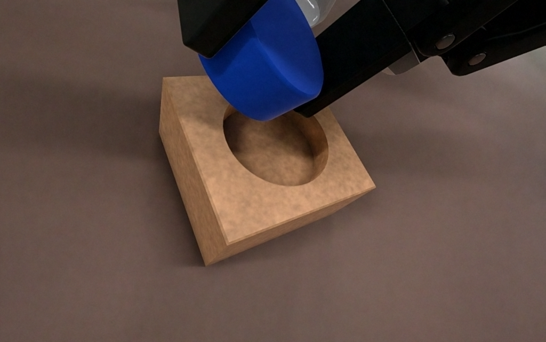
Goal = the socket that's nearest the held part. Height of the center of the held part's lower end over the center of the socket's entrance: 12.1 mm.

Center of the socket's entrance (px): (279, 134)
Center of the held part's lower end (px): (245, 63)
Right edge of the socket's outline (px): (327, 160)
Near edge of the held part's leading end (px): (224, 98)
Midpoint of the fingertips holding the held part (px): (250, 66)
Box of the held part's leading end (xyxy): [193, 1, 283, 121]
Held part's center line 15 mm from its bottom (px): (283, 36)
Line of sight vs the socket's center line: 43°
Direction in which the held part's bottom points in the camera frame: [-0.76, 0.26, 0.59]
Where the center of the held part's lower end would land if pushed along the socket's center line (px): (235, 90)
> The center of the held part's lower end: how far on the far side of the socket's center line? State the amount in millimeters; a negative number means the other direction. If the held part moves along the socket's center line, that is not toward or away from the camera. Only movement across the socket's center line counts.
+8
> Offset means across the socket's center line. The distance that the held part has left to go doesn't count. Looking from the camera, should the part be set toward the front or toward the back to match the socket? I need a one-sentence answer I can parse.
It should be set toward the front.
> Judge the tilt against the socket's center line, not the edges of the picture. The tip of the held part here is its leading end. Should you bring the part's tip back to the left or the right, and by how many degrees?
The right, 27°
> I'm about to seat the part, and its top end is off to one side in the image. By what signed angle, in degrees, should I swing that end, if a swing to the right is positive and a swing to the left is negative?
-27°
